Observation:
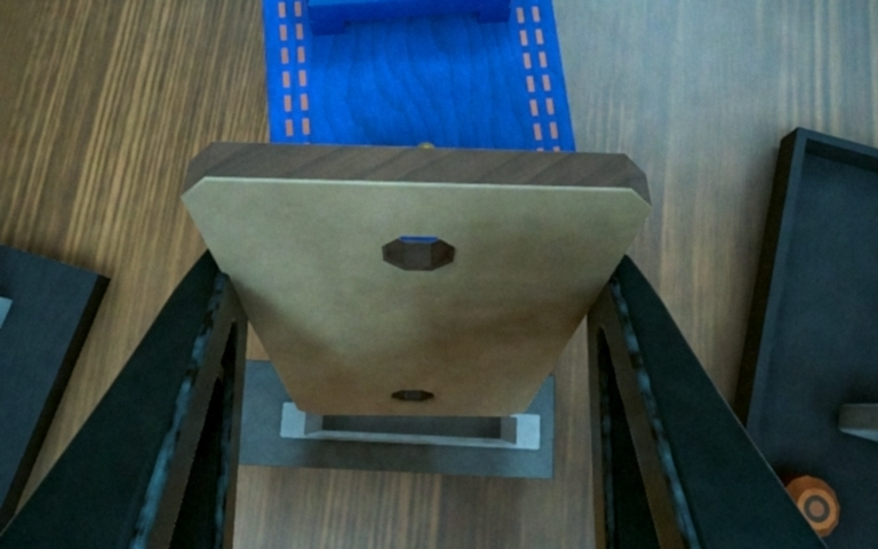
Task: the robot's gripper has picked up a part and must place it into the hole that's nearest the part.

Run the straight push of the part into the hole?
Not yet. Swing the part's back end 16 degrees toward the bottom of the picture, pivoting on its leading end. Roll it 2 degrees clockwise, as seen from its back end. Move the part 0.0058 m toward the bottom of the picture. Then push it straight in.
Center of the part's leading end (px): (412, 404)
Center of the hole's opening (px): (411, 425)
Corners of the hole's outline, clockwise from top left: (306, 406), (517, 416), (516, 445), (303, 434)
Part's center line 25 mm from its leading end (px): (413, 374)
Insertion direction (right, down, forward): [-0.04, 0.21, 0.98]
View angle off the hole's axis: 2 degrees
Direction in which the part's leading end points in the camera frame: [-0.05, 0.46, 0.88]
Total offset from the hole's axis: 0.0058 m
